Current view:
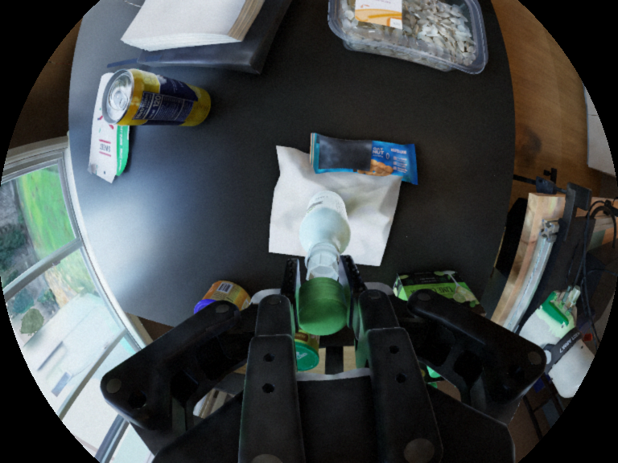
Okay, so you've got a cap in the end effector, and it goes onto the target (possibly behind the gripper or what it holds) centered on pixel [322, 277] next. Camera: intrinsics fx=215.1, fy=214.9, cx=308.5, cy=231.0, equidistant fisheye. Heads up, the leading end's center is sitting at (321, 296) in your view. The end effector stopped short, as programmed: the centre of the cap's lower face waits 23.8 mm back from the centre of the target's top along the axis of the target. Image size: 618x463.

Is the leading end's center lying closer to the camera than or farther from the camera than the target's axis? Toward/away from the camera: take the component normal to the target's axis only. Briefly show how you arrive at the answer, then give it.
Leading end at (321, 296), target at (322, 277)
Gap along the axis ≈ 23.8 mm
Pushed straight on, it lands at (322, 272)
Its miss has a component of 5.2 px closer to the camera
Scale that way ≈ 1.31 px/mm
Offset = 5.2 / 1.31 = 4.0 mm
=> closer
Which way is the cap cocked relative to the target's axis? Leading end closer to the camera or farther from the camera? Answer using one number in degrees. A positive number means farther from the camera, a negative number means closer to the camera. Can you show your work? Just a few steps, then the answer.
Leading end at (321, 296)
10 mm back along its center line: (322, 309)
If it were straight, that would be at (320, 309)
The difference has a component of 0.4 px closer to the camera
At about 1.44 px/mm, that's 0.4 / 1.44 = 0.3 mm
Its back end leans asin(0.3 / 10) = 2° that way, so its leading end points farther from the camera
=> 2
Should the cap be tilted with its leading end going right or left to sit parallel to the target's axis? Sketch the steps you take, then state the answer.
Leading end at (321, 296)
10 mm back along its center line: (322, 309)
If it were straight, that would be at (320, 309)
The difference has a component of 1.9 px right
At about 2.03 px/mm, that's 1.9 / 2.03 = 0.9 mm
Its back end leans asin(0.9 / 10) = 5° that way, so its leading end points left
=> right
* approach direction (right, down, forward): [0.09, -0.38, 0.92]
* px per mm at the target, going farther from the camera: 1.3
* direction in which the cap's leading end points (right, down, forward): [0.00, -0.36, 0.93]
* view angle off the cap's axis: 39°
